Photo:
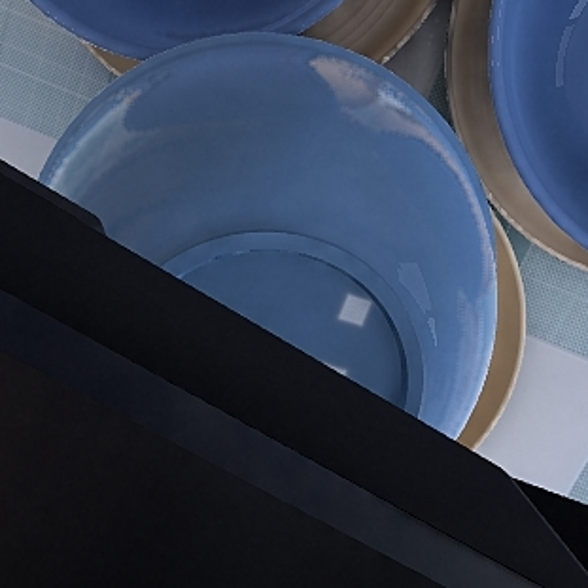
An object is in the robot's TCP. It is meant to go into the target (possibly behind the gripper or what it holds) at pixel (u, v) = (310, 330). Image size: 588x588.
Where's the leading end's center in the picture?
(263, 287)
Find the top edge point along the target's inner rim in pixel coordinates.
(312, 120)
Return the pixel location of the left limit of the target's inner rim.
(120, 322)
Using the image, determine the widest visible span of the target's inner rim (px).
403
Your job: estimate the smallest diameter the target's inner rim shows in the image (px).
385
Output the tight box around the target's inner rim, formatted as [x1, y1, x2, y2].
[119, 122, 520, 509]
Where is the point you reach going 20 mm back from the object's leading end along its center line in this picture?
(263, 303)
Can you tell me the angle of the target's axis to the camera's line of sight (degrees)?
17
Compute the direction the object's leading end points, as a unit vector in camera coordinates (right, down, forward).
[-0.04, -0.28, 0.96]
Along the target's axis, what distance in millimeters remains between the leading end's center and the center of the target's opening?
Unclear at this size: roughly 49 to 78 mm. A closer look would help.
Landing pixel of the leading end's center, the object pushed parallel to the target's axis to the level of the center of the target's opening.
(289, 259)
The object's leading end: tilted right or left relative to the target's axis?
Left
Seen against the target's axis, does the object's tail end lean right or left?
Right
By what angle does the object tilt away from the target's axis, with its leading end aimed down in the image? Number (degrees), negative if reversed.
-3
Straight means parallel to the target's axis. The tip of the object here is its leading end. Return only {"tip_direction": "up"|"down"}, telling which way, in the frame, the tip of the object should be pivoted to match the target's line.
{"tip_direction": "down"}
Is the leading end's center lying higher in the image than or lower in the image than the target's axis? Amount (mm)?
34.7 mm higher
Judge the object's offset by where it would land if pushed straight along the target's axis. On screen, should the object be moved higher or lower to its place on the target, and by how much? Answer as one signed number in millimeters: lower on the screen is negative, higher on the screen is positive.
-34.7 mm
